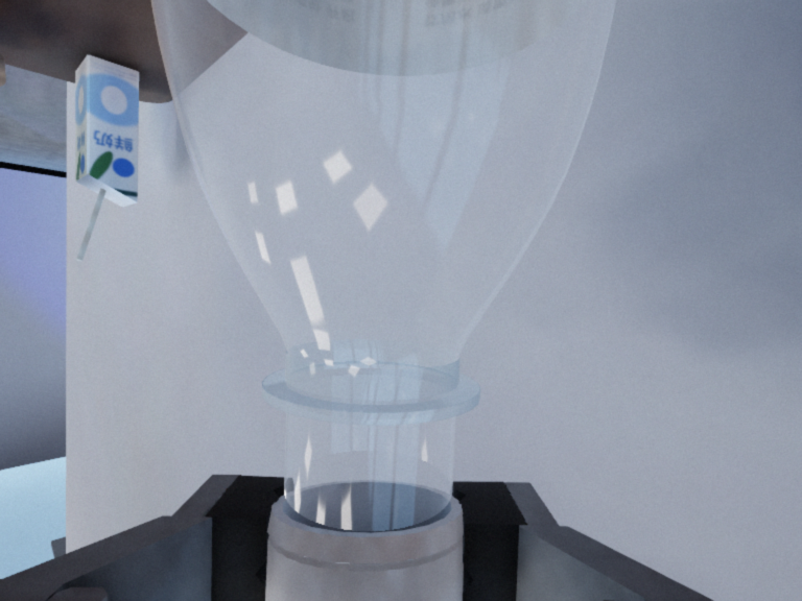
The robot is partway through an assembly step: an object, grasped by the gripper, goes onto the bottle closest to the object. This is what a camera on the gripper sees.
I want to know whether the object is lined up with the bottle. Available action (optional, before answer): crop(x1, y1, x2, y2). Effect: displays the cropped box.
crop(250, 211, 640, 601)
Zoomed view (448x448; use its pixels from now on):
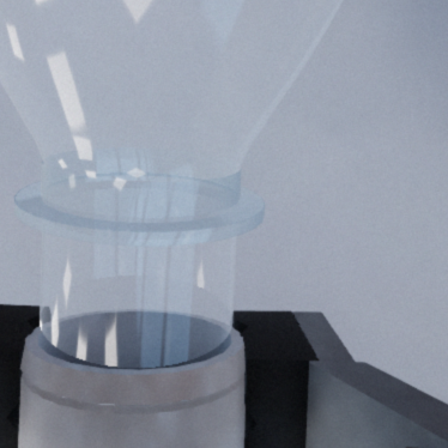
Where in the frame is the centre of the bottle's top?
(141, 208)
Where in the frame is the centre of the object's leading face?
(136, 334)
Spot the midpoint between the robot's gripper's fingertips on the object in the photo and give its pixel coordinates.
(140, 345)
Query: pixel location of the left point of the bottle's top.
(19, 205)
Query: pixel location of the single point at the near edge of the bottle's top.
(139, 250)
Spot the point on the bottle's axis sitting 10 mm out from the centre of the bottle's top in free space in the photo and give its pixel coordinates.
(138, 280)
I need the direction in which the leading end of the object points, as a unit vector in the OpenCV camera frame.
[0.02, -0.98, 0.17]
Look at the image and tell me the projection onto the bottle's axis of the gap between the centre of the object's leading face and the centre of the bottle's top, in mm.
19.1 mm
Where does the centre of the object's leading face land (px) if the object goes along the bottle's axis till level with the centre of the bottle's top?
(140, 203)
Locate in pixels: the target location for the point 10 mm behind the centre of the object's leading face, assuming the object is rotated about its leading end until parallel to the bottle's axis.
(133, 402)
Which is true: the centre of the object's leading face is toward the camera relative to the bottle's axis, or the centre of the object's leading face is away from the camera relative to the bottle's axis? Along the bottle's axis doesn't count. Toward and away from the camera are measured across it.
away
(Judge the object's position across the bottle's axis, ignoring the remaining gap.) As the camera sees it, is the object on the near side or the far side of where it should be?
the far side
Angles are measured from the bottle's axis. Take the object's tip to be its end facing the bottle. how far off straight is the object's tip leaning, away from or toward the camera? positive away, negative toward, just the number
+13°
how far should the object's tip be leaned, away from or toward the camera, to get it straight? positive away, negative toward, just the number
-13°
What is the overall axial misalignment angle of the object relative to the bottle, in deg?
13°
